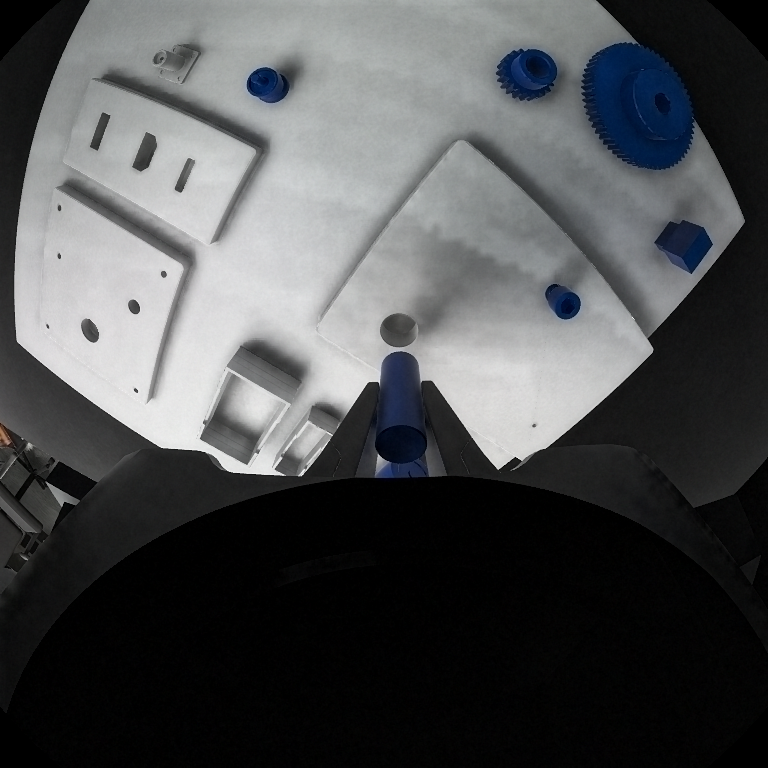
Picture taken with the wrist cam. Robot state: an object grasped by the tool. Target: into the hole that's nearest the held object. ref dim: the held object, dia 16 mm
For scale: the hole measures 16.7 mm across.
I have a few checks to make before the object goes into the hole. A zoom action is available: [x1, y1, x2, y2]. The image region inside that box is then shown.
[290, 260, 520, 490]
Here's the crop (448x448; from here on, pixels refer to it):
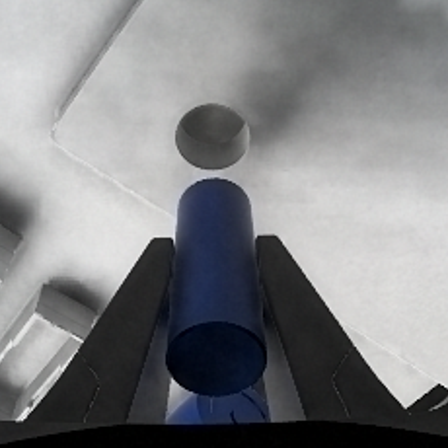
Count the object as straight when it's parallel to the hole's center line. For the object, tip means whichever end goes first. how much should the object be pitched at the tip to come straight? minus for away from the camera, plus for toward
+3°
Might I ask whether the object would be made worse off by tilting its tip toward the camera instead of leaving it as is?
No
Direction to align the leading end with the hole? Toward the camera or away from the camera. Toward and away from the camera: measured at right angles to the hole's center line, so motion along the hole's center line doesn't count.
toward
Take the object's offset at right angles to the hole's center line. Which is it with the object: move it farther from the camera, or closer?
Move it closer to the camera, 9.8 mm.
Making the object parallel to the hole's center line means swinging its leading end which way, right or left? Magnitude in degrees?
0 degrees
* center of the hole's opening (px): (212, 138)
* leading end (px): (214, 209)
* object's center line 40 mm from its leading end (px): (215, 326)
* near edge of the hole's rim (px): (212, 104)
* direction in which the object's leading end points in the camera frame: [0.03, -0.53, 0.85]
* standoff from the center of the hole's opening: 15.4 mm
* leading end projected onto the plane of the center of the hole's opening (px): (214, 175)
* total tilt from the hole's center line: 3 degrees
